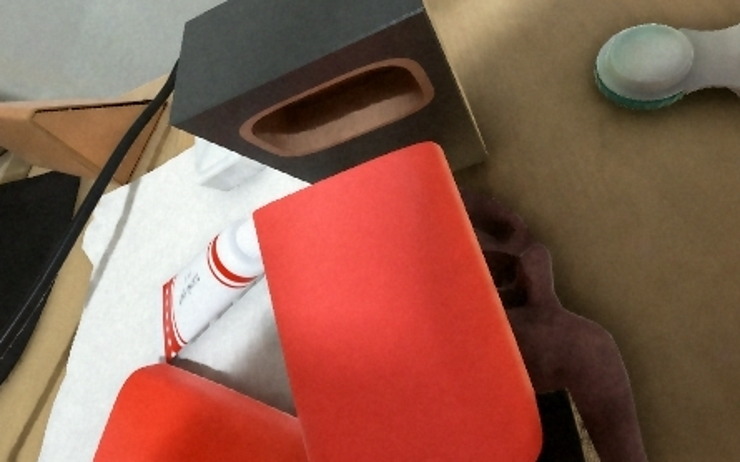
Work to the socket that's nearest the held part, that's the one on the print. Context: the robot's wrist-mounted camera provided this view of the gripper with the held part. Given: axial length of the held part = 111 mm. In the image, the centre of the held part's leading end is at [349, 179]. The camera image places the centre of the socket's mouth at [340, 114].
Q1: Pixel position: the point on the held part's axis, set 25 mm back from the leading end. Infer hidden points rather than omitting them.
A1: [386, 300]
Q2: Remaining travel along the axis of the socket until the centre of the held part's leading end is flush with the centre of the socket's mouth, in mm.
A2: 19.9 mm
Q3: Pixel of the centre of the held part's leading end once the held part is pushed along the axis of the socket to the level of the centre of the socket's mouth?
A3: [339, 104]
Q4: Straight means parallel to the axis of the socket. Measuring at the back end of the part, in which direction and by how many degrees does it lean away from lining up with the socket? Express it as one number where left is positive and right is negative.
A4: -9°
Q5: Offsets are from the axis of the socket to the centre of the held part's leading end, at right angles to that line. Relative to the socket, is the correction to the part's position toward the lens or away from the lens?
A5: Away from the lens
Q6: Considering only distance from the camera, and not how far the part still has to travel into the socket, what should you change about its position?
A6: Move it farther from the camera
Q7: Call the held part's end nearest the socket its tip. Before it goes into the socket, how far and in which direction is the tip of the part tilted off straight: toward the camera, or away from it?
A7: 13° toward the camera
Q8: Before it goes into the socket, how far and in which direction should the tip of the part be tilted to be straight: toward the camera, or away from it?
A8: 13° away from the camera
